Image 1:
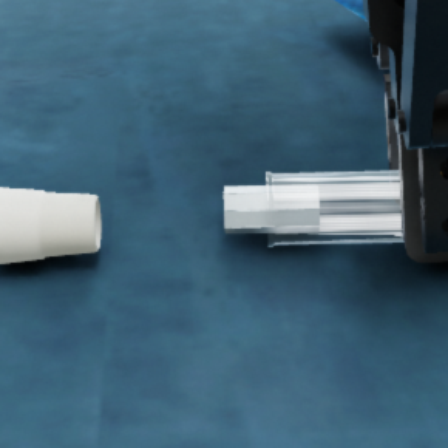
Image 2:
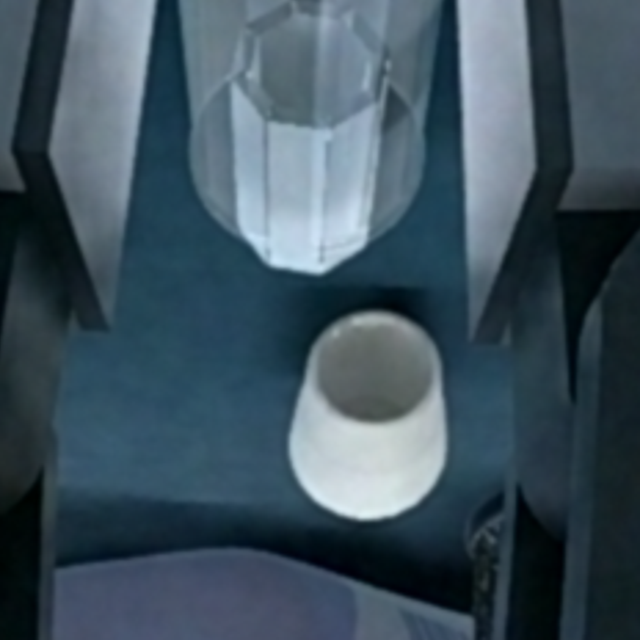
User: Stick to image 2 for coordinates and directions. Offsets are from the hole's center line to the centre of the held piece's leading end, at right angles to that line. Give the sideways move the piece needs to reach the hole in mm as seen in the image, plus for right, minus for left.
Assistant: +7.2 mm
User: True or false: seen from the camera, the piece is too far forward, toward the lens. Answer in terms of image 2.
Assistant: False
